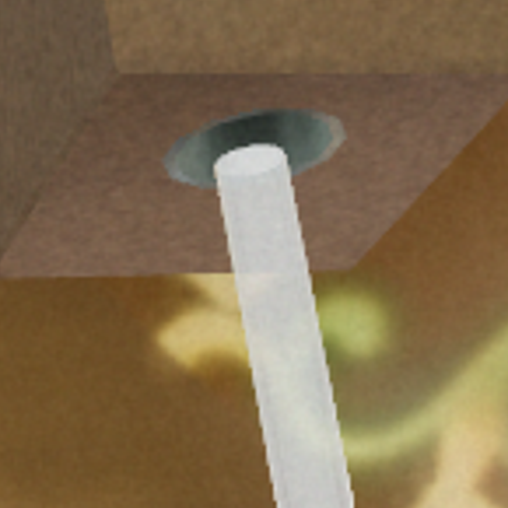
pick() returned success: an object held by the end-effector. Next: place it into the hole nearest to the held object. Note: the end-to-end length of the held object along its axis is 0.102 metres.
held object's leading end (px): (250, 161)
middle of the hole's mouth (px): (254, 149)
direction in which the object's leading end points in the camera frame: [-0.14, -0.94, 0.31]
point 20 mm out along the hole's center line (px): (304, 424)
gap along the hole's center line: 2.9 mm
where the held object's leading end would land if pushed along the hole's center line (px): (243, 122)
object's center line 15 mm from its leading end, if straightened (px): (288, 372)
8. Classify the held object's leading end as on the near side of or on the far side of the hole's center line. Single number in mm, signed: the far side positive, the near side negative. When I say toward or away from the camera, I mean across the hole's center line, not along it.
-4.7
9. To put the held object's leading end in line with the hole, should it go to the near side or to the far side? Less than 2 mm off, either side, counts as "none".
far side
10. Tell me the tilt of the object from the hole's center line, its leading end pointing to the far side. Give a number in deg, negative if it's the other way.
0
